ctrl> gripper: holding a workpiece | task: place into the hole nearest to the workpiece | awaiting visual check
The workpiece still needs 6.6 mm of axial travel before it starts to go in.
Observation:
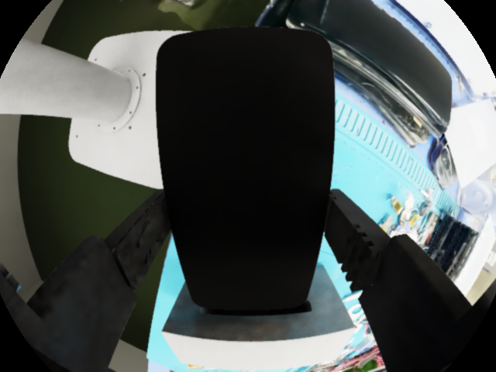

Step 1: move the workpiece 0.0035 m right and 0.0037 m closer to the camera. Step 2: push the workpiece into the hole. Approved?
Not yet. That move goes the wrong way. Tilt the workpiece's back end 6.0° farther from the camera, pivoting on its leading end. Move the workpiece 0.0035 m right and 0.0037 m farther from the camera. Then slide it straight in.

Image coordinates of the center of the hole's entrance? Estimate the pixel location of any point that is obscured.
(255, 309)

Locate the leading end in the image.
(249, 306)

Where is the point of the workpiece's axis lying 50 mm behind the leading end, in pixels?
(247, 233)

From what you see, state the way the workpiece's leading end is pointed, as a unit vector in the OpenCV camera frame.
[0.02, 0.95, 0.31]

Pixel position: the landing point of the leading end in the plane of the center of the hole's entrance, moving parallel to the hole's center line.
(249, 313)

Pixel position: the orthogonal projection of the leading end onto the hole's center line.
(255, 301)

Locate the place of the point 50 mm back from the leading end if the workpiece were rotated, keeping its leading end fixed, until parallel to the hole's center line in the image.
(246, 226)
